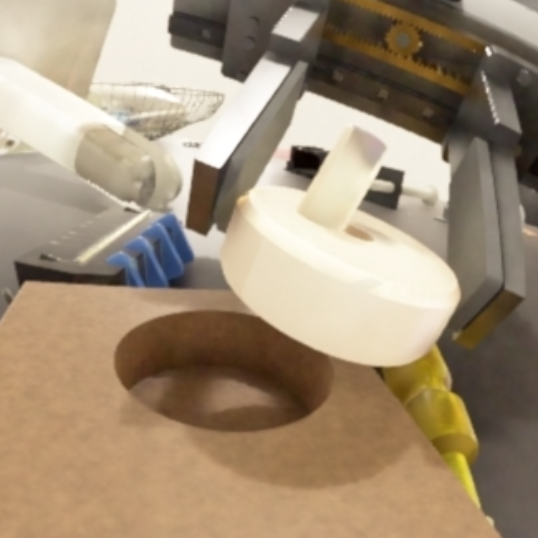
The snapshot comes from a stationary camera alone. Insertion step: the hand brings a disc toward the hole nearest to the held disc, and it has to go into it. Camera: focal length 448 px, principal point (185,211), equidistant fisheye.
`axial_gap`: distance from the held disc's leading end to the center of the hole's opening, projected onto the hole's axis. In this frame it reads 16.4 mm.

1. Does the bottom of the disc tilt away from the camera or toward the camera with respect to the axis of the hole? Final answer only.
Away
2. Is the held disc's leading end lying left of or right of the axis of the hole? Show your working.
Bottom at (327,294), hole at (225,358)
Gap along the axis ≈ 16.4 mm
Pushed straight in, it lands at (311,373)
Its miss has a component of 87.3 px right
Scale that way ≈ 5.24 px/mm
Offset = 87.3 / 5.24 = 16.7 mm
Answer: Right
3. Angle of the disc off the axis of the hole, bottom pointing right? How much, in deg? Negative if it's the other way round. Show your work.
Bottom at (327,294)
20 mm back along its center line: (374,189)
If it were straight, that would be at (345,181)
The difference has a component of 28.8 px right
At about 5.97 px/mm, that's 28.8 / 5.97 = 4.8 mm
Its upper end leans asin(4.8 / 20) = 14° that way, so its bottom points left
Answer: -14
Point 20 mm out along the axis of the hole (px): (236,262)
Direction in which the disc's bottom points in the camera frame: [-0.29, 0.90, 0.32]
